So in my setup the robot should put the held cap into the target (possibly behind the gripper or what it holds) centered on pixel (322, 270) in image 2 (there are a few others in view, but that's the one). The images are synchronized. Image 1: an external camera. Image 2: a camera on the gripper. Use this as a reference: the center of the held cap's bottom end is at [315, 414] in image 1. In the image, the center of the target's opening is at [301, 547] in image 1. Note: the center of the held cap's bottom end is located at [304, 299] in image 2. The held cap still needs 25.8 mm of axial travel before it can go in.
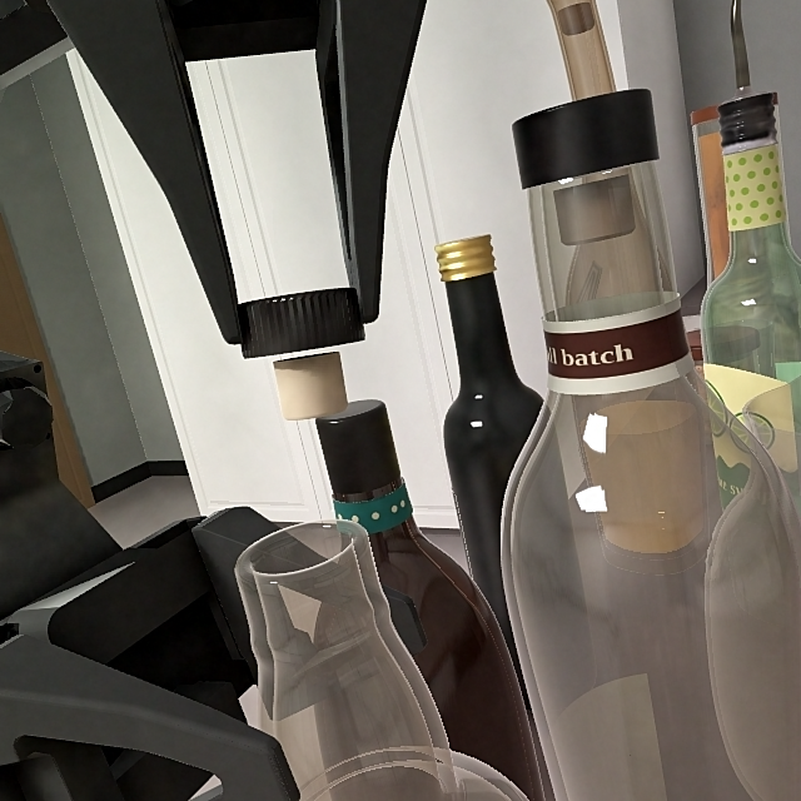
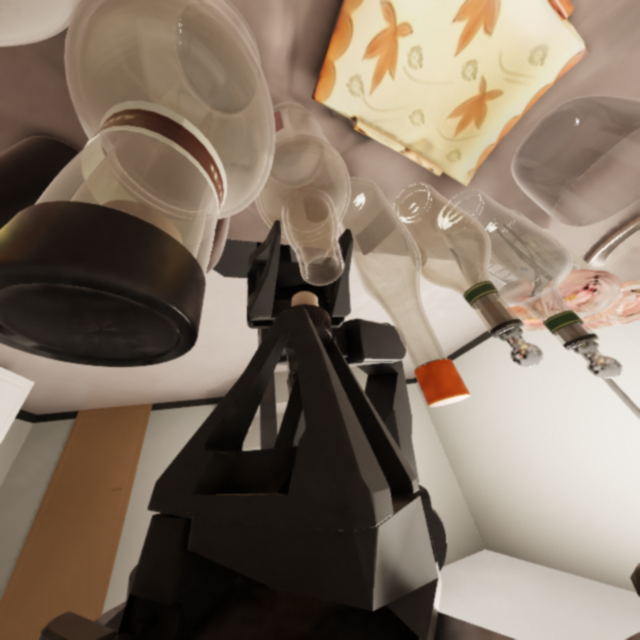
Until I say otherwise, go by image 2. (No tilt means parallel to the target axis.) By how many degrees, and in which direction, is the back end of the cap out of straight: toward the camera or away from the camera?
2°, toward the camera
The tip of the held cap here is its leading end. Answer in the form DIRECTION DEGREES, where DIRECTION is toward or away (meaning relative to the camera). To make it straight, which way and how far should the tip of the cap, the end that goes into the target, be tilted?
toward 2
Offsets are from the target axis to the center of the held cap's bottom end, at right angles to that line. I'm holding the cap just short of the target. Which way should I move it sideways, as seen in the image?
Right.
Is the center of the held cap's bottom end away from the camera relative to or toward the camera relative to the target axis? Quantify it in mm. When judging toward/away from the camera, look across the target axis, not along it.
toward, 5.6 mm
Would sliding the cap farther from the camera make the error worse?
No
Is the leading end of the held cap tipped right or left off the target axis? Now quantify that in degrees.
right, 7°
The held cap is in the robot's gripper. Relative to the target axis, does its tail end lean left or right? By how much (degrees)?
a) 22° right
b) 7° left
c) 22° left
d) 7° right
b
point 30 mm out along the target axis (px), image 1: [267, 419]
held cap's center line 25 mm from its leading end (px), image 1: [298, 306]
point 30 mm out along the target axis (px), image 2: [331, 305]
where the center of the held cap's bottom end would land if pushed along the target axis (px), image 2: [299, 269]
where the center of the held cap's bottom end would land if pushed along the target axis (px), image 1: [341, 516]
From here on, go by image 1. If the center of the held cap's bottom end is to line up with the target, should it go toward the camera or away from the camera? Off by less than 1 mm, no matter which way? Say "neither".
toward
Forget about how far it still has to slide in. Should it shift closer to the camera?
Yes
